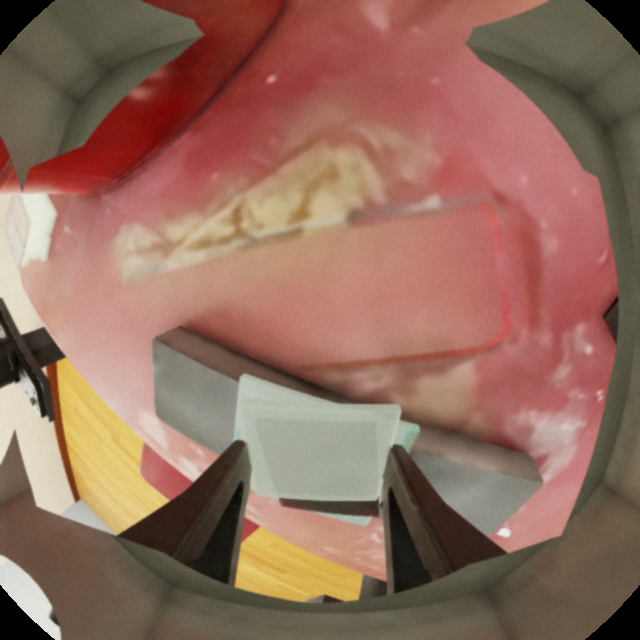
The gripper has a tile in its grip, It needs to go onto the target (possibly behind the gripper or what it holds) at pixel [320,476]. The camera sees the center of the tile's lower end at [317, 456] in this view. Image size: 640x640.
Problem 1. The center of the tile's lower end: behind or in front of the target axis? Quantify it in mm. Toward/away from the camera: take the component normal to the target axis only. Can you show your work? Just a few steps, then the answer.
Leading end at [317, 456], target at [320, 476]
Gap along the axis ≈ 8.2 mm
Pushed straight on, it lands at [322, 443]
Its miss has a component of 31.5 px toward the viewer
Scale that way ≈ 1.68 px/mm
Offset = 31.5 / 1.68 = 18.8 mm
Final answer: in front, 18.8 mm
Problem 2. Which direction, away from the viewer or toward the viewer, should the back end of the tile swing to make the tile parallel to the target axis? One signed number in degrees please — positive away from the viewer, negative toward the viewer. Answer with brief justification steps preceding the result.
Leading end at [317, 456]
10 mm back along its center line: [316, 477]
If it were straight, that would be at [310, 475]
The difference has a component of 1.1 px away from the viewer
At about 1.87 px/mm, that's 1.1 / 1.87 = 0.6 mm
Its back end leans asin(0.6 / 10) = 3° that way, so its leading end points toward the viewer
Final answer: -3
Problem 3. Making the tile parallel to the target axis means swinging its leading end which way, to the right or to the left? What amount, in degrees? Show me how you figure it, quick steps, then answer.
Leading end at [317, 456]
10 mm back along its center line: [316, 477]
If it were straight, that would be at [310, 475]
The difference has a component of 6.6 px to the right
At about 2.92 px/mm, that's 6.6 / 2.92 = 2.3 mm
Its back end leans asin(2.3 / 10) = 13° that way, so its leading end points to the left
Final answer: right, 13°
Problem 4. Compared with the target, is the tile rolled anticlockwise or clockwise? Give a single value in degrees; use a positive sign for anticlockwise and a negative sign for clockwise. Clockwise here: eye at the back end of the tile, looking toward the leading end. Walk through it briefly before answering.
Across its leading end, its midline runs from [248, 451] to [387, 457]
Matched to the target, that would run from [251, 459] to [388, 449]
So it's rolled about 10° clockwise
Final answer: -10
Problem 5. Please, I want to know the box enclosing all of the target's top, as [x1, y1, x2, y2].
[253, 420, 379, 517]
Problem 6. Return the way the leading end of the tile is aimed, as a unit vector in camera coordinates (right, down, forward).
[0.03, -0.36, 0.93]
